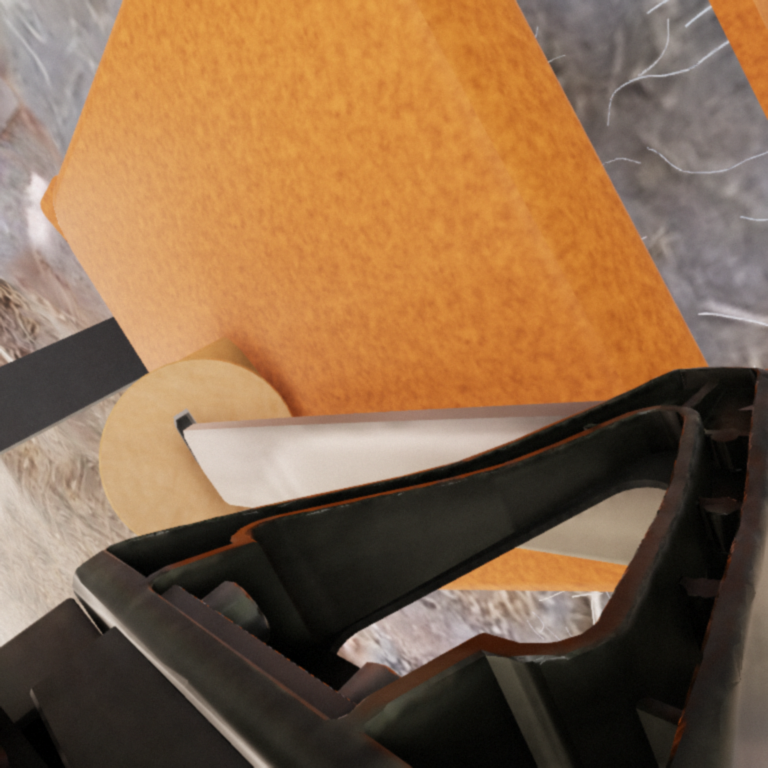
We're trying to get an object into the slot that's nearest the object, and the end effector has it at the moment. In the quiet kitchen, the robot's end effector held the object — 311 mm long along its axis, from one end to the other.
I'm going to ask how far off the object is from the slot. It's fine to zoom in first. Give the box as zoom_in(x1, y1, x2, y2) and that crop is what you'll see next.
zoom_in(40, 310, 440, 710)
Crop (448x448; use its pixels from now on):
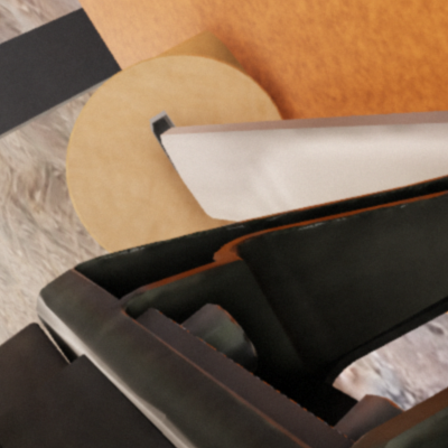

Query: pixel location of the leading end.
(190, 174)

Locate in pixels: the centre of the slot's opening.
(185, 161)

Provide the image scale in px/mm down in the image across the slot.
3.4

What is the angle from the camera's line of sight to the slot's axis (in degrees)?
6

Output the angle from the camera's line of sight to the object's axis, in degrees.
26

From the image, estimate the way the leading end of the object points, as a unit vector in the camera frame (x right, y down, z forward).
[-0.65, 0.06, 0.76]

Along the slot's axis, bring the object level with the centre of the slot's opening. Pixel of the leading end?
(184, 174)

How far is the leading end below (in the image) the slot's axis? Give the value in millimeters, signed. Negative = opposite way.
3.7

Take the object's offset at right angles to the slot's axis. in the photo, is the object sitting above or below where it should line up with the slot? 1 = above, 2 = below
2

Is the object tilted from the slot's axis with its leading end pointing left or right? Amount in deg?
19° left

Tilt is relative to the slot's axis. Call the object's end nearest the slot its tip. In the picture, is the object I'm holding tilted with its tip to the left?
Yes

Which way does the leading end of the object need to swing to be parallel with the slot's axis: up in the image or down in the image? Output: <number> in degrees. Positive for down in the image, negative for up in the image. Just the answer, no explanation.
1

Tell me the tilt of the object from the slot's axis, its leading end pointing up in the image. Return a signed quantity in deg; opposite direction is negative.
1
